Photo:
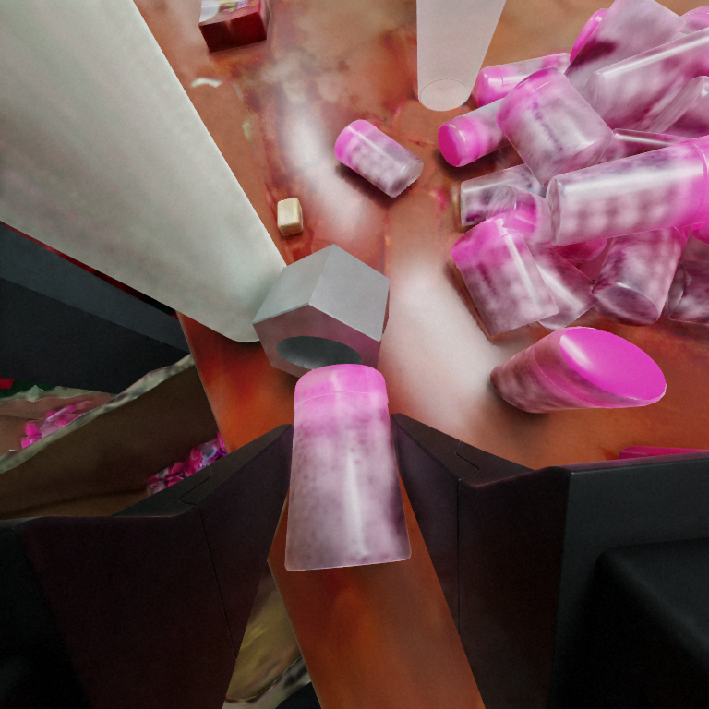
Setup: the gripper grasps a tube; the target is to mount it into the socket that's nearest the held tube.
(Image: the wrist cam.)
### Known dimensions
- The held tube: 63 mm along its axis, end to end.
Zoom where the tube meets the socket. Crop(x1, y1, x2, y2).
crop(150, 230, 490, 570)
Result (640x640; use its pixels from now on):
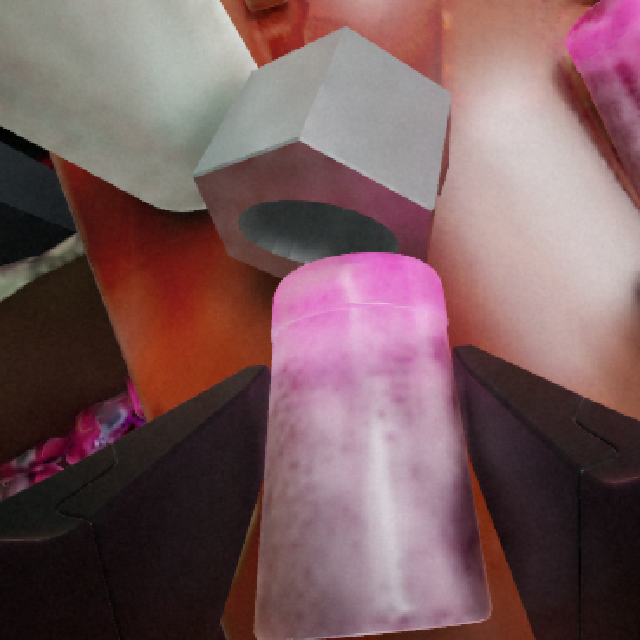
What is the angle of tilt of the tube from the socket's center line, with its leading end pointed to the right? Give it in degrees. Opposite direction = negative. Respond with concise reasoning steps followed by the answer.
Leading end at (357, 274)
50 mm back along its center line: (369, 529)
If it were straight, that would be at (294, 525)
The difference has a component of 71.2 px to the right
At about 5.95 px/mm, that's 71.2 / 5.95 = 12.0 mm
Its rear end leans asin(12.0 / 50) = 14° that way, so its leading end points to the left
So: -14
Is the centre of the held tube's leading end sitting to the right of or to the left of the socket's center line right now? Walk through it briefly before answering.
Leading end at (357, 274), socket at (317, 236)
Gap along the axis ≈ 9.1 mm
Pushed straight in, it lands at (365, 243)
Its miss has a component of 48.0 px to the right
Scale that way ≈ 4.14 px/mm
Offset = 48.0 / 4.14 = 11.6 mm
So: Right
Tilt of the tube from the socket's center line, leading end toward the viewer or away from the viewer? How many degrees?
Away, 4 degrees
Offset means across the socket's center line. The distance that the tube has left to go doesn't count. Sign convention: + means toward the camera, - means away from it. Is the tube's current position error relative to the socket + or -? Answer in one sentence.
The error is +.
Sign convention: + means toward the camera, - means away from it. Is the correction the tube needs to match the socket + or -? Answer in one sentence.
The correction is -.
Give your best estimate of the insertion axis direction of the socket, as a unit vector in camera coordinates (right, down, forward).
[0.18, -0.79, 0.59]
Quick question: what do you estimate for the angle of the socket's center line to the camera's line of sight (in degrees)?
56 degrees
